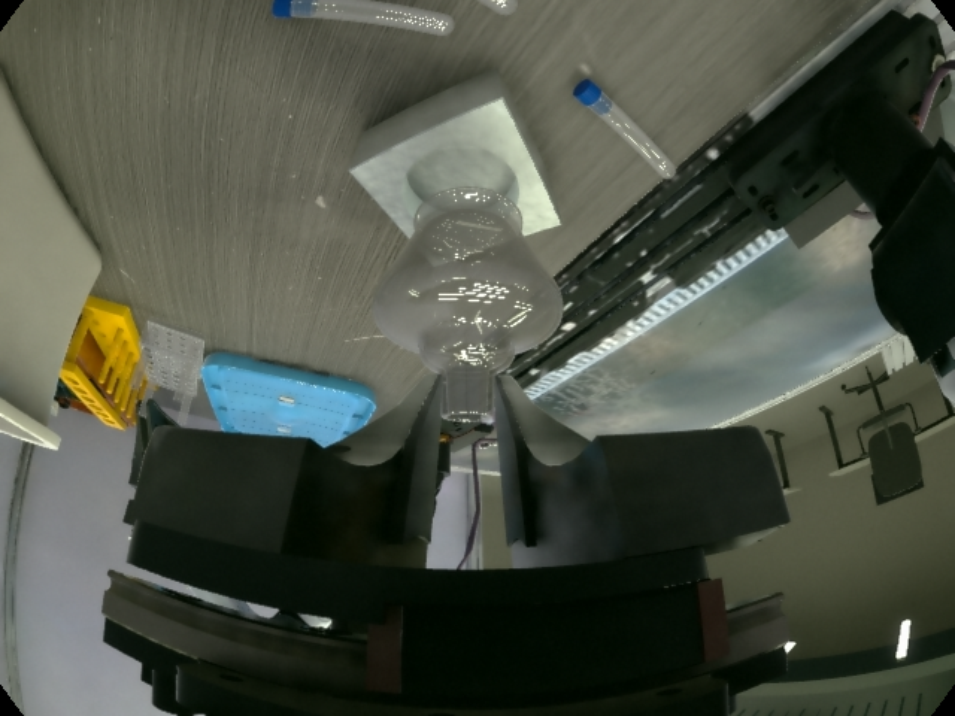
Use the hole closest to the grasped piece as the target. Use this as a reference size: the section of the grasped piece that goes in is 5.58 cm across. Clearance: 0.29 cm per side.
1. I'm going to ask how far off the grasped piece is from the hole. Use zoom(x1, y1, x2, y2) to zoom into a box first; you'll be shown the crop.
zoom(290, 0, 750, 460)
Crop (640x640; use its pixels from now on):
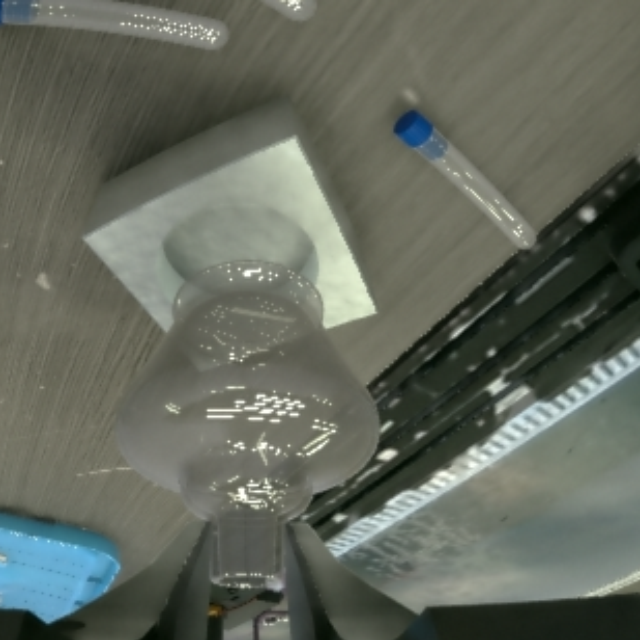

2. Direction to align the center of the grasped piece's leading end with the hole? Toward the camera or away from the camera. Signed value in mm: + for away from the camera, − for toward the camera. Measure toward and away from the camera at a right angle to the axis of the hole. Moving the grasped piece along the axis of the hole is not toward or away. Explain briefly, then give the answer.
Leading end at (248, 308), hole at (237, 271)
Gap along the axis ≈ 29.2 mm
Pushed straight in, it lands at (248, 257)
Its miss has a component of 14.3 px toward the camera
Scale that way ≈ 2.09 px/mm
Offset = 14.3 / 2.09 = 6.8 mm
Answer: 6.8

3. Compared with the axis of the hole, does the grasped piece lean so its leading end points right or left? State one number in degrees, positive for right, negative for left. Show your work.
Leading end at (248, 308)
50 mm back along its center line: (246, 444)
If it were straight, that would be at (248, 428)
The difference has a component of 1.9 px left
At about 3.53 px/mm, that's 1.9 / 3.53 = 0.5 mm
Its back end leans asin(0.5 / 50) = 1° that way, so its leading end points right
Answer: 1

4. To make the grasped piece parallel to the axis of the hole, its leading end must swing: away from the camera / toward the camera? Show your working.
If it were straight, the grasped piece would be seen about 41° from end-on
It's seen about 51° from end-on
Its back end leans 51 - 41 = 10° away from the camera, so its leading end points toward the camera
Answer: away

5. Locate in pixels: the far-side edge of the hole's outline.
(237, 329)

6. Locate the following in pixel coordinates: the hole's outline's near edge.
(237, 202)

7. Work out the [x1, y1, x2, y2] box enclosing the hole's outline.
[156, 202, 318, 329]

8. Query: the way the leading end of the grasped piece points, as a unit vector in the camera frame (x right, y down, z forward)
[0.00, -0.95, 0.32]

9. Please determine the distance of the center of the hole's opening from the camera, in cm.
21.4 cm

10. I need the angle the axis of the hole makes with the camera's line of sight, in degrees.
38 degrees

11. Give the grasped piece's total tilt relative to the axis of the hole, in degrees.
10 degrees
